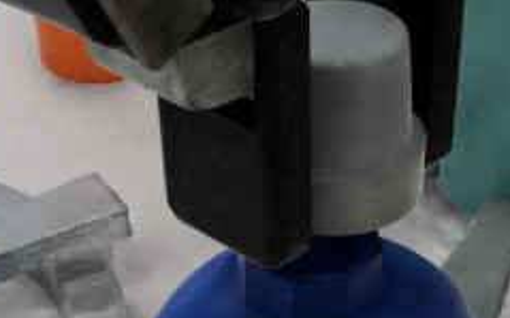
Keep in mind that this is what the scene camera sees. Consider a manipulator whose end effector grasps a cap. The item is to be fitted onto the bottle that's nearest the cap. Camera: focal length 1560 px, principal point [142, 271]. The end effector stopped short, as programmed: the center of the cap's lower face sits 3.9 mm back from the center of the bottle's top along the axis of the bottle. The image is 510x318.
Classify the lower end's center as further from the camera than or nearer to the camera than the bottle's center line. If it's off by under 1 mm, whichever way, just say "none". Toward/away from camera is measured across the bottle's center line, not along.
further
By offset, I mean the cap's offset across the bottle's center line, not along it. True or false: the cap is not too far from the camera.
False
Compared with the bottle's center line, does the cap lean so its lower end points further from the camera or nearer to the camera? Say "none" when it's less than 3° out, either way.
nearer
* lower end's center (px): [329, 186]
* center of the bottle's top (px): [309, 236]
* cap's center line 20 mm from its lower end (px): [333, 54]
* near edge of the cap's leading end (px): [326, 237]
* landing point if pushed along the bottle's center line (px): [327, 209]
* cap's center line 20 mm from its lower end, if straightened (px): [336, 61]
